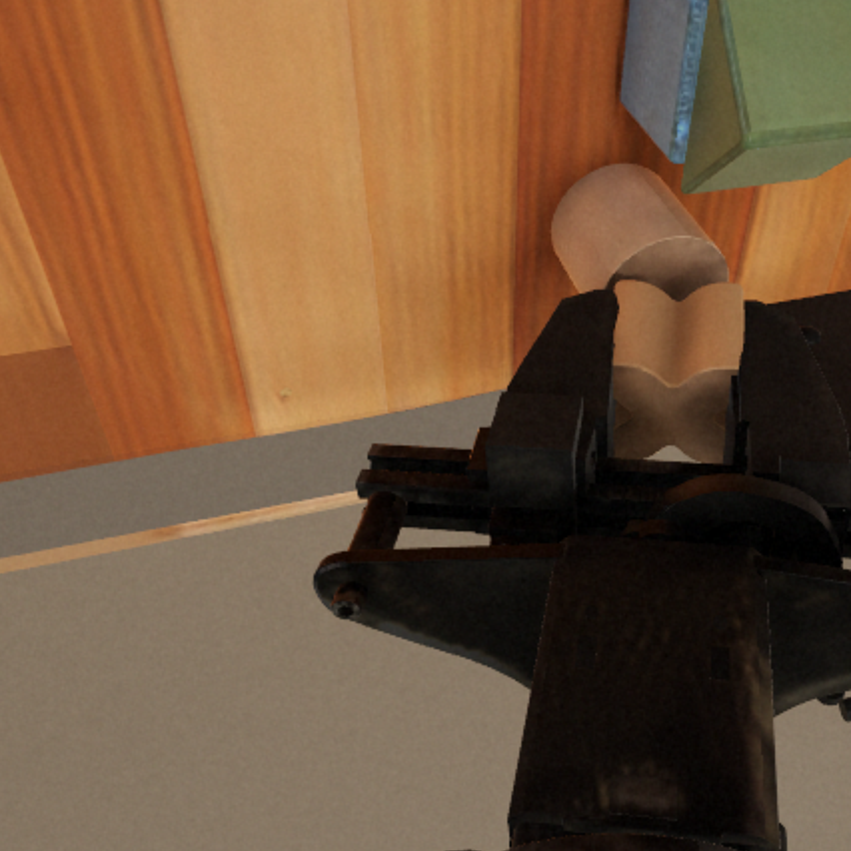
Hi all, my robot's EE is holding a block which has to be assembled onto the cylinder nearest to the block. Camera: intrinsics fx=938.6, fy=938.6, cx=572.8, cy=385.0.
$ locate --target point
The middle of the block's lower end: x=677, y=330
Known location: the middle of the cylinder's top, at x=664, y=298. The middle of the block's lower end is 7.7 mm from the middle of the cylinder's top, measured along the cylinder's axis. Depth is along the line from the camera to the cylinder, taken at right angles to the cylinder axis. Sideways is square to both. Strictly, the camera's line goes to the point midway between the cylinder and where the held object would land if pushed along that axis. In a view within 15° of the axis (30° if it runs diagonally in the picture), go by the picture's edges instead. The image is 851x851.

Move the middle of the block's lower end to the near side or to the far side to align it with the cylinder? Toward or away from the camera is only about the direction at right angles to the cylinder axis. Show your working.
Leading end at x=677, y=330, cylinder at x=664, y=298
Gap along the axis ≈ 7.7 mm
Pushed straight on, it lands at x=662, y=308
Its miss has a component of 7.1 px to the far side
Scale that way ≈ 3.51 px/mm
Offset = 7.1 / 3.51 = 2.0 mm
So: near side
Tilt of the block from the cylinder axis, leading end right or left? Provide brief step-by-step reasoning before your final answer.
Leading end at x=677, y=330
20 mm back along its center line: x=673, y=398
If it were straight, that would be at x=721, y=396
The difference has a component of 41.2 px left
At about 5.48 px/mm, that's 41.2 / 5.48 = 7.5 mm
Its back end leans asin(7.5 / 20) = 22° that way, so its leading end points right
So: right
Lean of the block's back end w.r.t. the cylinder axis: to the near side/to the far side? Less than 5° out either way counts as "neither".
near side
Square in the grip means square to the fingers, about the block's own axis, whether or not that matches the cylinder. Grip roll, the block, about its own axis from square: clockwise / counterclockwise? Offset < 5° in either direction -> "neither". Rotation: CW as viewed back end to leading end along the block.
neither
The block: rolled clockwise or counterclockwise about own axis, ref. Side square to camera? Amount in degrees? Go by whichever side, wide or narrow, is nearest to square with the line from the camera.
counterclockwise, 2°
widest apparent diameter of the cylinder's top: 143 px
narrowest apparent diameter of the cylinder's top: 102 px
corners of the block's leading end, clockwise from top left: x=614, y=278, x=744, y=281, x=736, y=380, x=617, y=375
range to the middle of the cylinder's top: 19.2 cm
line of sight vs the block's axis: 38°
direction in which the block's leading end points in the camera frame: [0.12, -0.66, 0.74]
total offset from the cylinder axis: 2.6 mm
